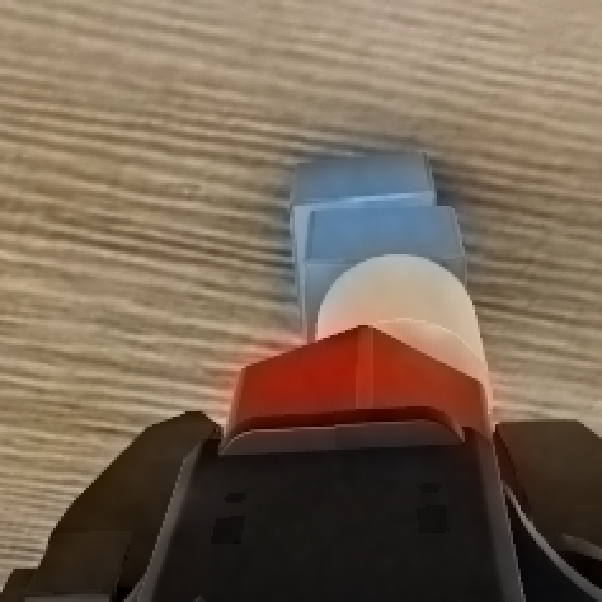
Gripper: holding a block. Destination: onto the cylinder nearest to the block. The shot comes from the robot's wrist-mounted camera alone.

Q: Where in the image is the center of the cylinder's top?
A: (402, 403)
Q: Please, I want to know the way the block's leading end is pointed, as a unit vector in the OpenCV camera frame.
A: [-0.02, -0.32, 0.95]
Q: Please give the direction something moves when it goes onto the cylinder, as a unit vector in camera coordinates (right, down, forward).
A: [-0.03, -0.31, 0.95]
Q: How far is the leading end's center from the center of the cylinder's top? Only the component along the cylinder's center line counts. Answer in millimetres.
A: 2.1 mm
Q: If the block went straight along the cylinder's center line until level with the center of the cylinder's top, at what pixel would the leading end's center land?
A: (367, 431)
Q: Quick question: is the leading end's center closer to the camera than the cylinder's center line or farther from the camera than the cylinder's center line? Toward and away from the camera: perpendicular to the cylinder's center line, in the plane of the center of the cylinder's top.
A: Farther
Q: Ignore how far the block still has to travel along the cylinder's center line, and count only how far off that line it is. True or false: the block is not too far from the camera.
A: False
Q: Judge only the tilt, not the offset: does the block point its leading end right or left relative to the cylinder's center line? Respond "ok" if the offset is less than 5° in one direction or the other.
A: ok
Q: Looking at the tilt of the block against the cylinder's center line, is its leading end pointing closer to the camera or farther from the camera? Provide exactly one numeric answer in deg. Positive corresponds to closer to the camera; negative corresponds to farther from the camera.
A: 0.5
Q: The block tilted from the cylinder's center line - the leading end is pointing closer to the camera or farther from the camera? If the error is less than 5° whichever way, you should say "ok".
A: ok
